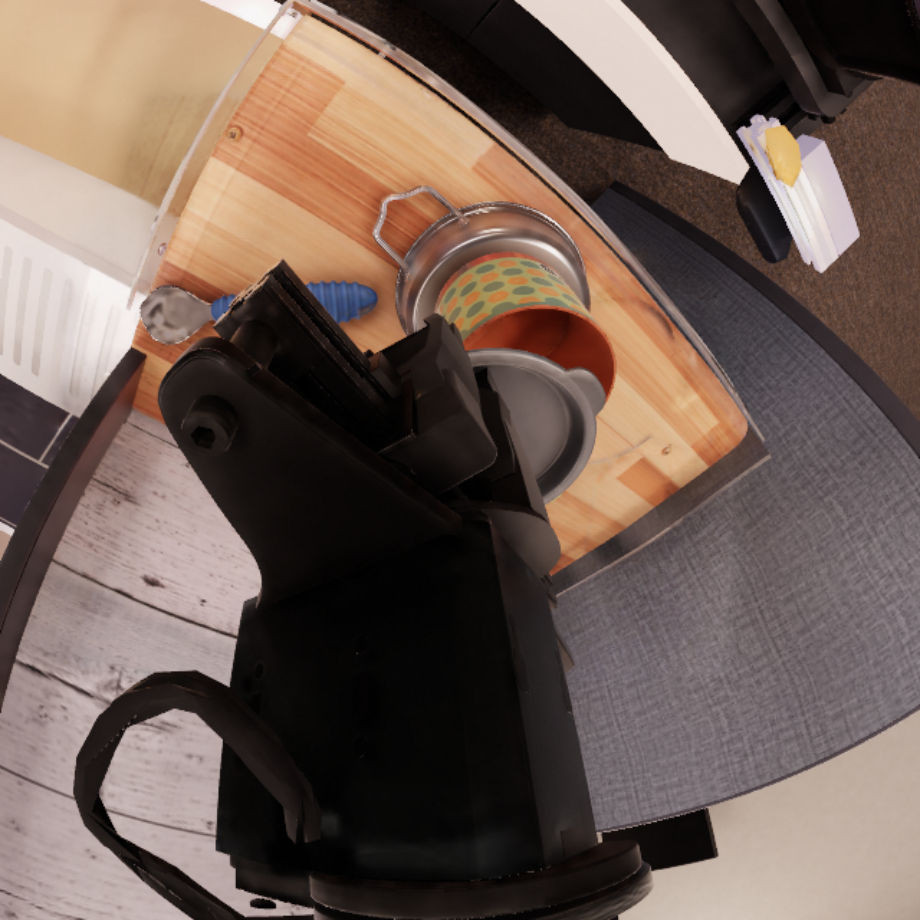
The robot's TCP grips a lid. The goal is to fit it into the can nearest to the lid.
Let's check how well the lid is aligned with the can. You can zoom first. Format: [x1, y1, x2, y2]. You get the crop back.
[170, 150, 740, 720]
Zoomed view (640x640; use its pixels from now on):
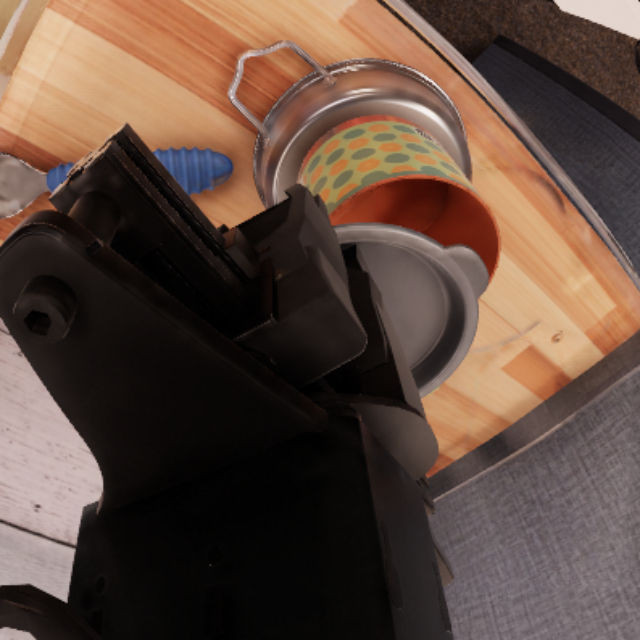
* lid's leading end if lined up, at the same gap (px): (431, 328)
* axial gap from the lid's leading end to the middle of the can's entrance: 30 mm
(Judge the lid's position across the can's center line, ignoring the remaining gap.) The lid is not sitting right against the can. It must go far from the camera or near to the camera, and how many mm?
Far from the camera, by 10 mm.
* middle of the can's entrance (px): (407, 264)
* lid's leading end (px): (350, 322)
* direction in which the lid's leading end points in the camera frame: [-0.10, -0.68, 0.72]
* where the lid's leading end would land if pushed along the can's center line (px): (337, 258)
